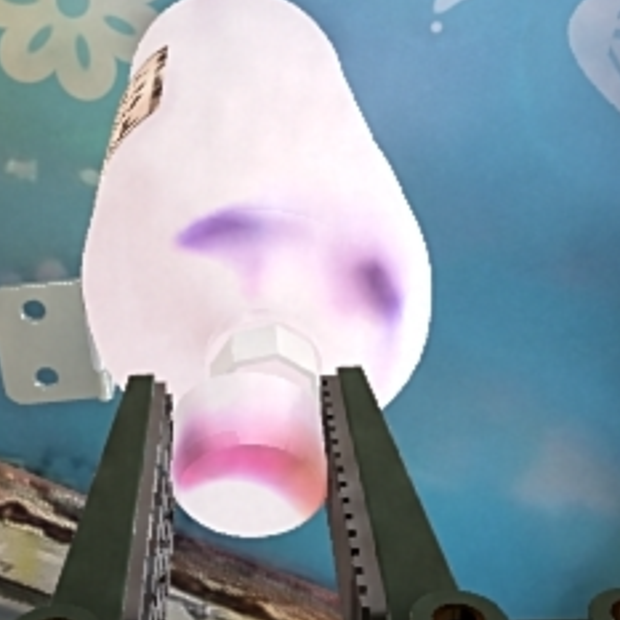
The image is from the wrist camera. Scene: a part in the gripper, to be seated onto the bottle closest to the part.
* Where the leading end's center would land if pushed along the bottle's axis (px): x=245, y=391
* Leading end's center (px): x=247, y=425
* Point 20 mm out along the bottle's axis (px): x=271, y=463
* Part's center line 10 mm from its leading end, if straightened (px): x=248, y=456
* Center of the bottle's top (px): x=266, y=404
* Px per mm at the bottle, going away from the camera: 4.5
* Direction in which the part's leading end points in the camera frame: [0.00, -0.59, 0.80]

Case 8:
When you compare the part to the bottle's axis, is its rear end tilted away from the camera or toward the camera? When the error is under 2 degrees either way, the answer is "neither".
Away

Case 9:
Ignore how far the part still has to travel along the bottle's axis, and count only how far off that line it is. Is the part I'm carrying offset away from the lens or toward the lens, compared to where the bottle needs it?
It's offset toward the lens.

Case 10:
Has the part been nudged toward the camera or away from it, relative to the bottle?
Toward it
